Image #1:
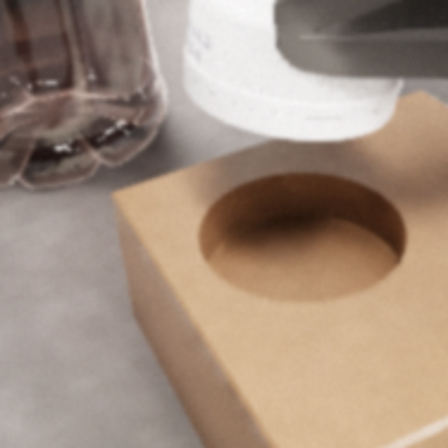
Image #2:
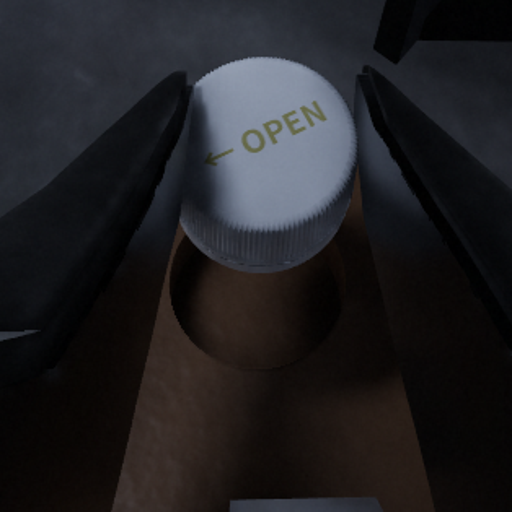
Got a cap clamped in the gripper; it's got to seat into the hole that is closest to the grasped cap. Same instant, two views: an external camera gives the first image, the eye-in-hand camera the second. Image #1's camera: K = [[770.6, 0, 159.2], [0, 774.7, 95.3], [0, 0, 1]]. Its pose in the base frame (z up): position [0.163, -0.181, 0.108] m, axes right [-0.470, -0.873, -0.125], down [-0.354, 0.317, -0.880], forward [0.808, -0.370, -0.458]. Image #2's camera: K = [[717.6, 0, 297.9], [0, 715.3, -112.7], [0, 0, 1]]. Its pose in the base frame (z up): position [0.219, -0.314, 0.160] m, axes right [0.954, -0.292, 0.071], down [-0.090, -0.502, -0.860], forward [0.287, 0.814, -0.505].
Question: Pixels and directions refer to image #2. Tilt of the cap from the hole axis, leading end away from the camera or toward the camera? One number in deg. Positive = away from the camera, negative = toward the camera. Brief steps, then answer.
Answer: If it were straight, the cap would be seen about 37° from end-on
It's seen about 26° from end-on
Its back end leans 37 - 26 = 11° toward the camera, so its leading end points away from the camera
=> +11

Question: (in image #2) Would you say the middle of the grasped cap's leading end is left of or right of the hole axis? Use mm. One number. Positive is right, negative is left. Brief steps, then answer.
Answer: Leading end at (262, 180), hole at (258, 274)
Gap along the axis ≈ 25.6 mm
Pushed straight in, it lands at (255, 269)
Its miss has a component of 2.8 px left
Scale that way ≈ 5.36 px/mm
Offset = 2.8 / 5.36 = 0.5 mm
=> -0.5

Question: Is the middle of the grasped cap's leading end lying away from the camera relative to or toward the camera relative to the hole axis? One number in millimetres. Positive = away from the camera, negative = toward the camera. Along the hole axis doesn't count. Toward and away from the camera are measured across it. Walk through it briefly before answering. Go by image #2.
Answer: Image #2: leading end at (262, 180), hole at (258, 274)
Image #1: leading end at (287, 90), hole at (299, 230)
Let g be the gap along the axis, d the offset away from image #2's camera, and s the offset to the right in image #2
s ≈ -0.5 mm
In image #2 it looks 14.1 mm out along the axis: 0.52 g + 0.86 d = 14.1
In image #1 it looks 19.7 mm out along the axis: 0.79 g - 0.18 d + 0.59 s = 19.7
Solving: g = 25.5 mm, d = 1.0 mm
=> +1.0
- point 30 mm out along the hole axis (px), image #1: (291, 59)
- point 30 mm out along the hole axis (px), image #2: (266, 167)
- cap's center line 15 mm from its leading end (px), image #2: (264, 134)
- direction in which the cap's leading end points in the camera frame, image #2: [-0.06, 0.75, 0.66]
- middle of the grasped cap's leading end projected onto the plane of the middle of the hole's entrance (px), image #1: (295, 233)

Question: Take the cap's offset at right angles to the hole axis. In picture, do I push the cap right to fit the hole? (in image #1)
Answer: Yes
